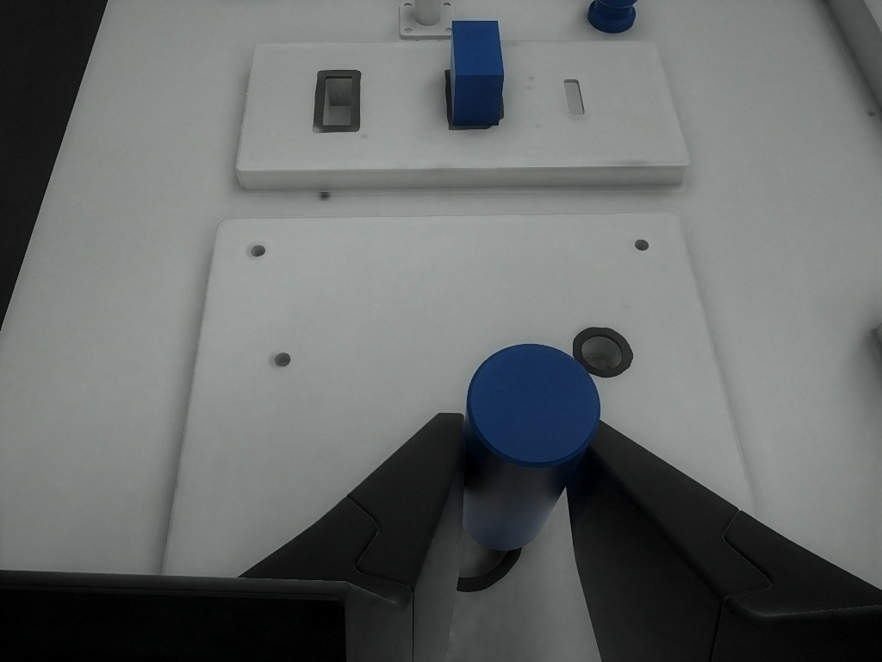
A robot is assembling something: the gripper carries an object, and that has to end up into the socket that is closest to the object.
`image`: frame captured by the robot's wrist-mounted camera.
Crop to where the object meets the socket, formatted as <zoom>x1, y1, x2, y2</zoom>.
<zoom>350, 292, 720, 662</zoom>
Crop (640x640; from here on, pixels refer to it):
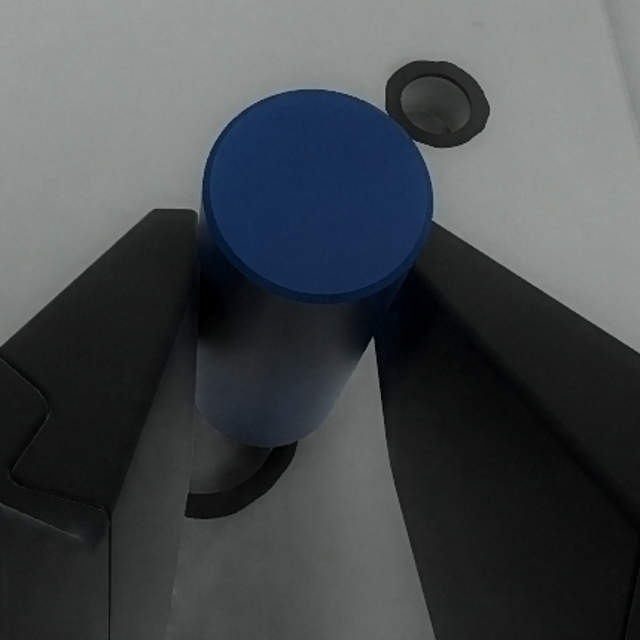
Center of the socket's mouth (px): (200, 412)
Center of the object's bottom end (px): (263, 368)
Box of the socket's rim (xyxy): [121, 337, 278, 493]
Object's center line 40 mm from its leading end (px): (302, 236)
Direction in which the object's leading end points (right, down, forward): [0.00, 0.46, 0.89]
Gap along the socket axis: 0.007 m
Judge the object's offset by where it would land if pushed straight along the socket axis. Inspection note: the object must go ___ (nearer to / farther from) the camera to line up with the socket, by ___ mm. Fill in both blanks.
Nearer to, 4 mm
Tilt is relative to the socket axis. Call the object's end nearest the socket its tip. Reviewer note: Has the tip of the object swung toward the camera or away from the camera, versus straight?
The tip has swung 4.1° away from the camera.
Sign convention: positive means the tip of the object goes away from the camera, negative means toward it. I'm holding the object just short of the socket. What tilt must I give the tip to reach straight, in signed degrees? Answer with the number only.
-4.1
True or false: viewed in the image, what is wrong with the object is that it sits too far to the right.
True
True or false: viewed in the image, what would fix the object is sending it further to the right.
False
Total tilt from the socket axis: 4.1 degrees
